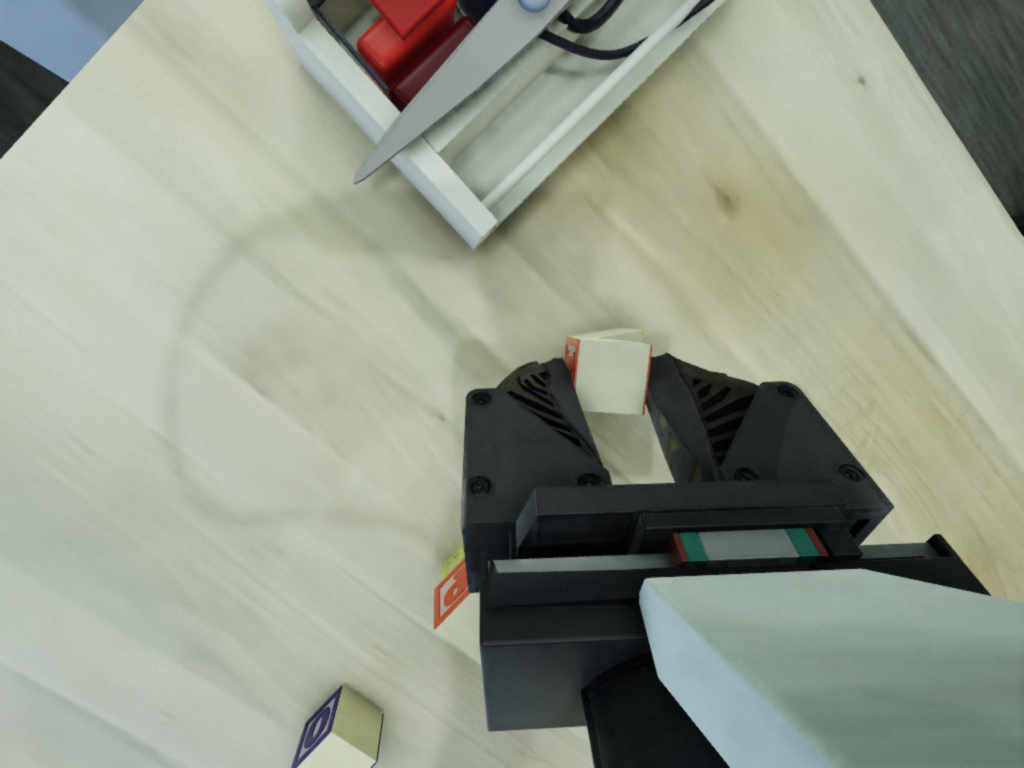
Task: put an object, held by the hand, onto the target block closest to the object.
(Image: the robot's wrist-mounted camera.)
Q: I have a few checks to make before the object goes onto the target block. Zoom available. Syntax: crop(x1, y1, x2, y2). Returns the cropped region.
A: crop(480, 290, 700, 510)
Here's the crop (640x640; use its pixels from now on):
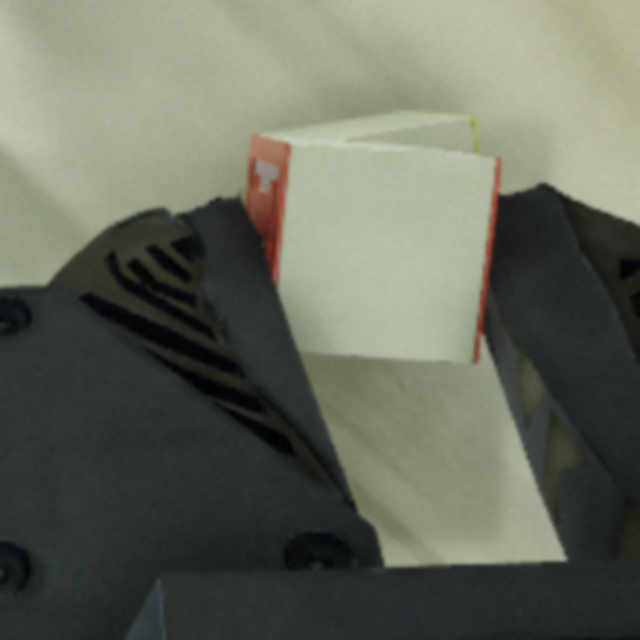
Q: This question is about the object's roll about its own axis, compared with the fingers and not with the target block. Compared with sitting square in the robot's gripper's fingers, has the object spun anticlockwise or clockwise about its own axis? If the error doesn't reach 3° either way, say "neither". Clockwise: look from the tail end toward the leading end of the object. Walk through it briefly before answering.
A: Across its leading end, its midline runs from [326, 321] to [344, 140]
Square in the fingers, that would run from [334, 321] to [336, 140]
So it's rolled about 5° clockwise
Answer: clockwise
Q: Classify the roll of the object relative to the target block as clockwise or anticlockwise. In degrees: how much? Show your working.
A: Across its leading end, its midline runs from [326, 321] to [344, 140]
Matched to the target block, that would run from [346, 320] to [324, 141]
So it's rolled about 13° clockwise
Answer: clockwise, 13°
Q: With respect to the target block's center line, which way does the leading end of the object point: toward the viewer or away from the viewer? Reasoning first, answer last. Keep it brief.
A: Leading end at [335, 231]
20 mm back along its center line: [367, 247]
If it were straight, that would be at [381, 249]
The difference has a component of 13.6 px toward the viewer
At about 6.53 px/mm, that's 13.6 / 6.53 = 2.1 mm
Its tail end leans asin(2.1 / 20) = 6° that way, so its leading end points away from the viewer
Answer: away
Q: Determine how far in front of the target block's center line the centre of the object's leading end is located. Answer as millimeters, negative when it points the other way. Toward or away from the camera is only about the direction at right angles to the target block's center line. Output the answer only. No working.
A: 10.4
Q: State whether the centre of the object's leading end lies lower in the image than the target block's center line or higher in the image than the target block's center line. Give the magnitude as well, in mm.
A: lower, 5.1 mm
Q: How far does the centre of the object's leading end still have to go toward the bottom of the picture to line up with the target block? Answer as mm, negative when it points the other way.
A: -5.1
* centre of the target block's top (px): [398, 219]
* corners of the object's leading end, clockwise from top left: [250, 133], [438, 148], [418, 327], [233, 315]
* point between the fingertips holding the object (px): [351, 186]
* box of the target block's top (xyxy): [297, 115, 494, 322]
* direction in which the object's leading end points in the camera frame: [-0.05, -0.14, 0.99]
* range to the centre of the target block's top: 22.4 cm
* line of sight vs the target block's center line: 23°
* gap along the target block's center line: 2.8 mm
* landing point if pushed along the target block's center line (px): [329, 229]
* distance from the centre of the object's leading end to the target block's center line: 11.6 mm
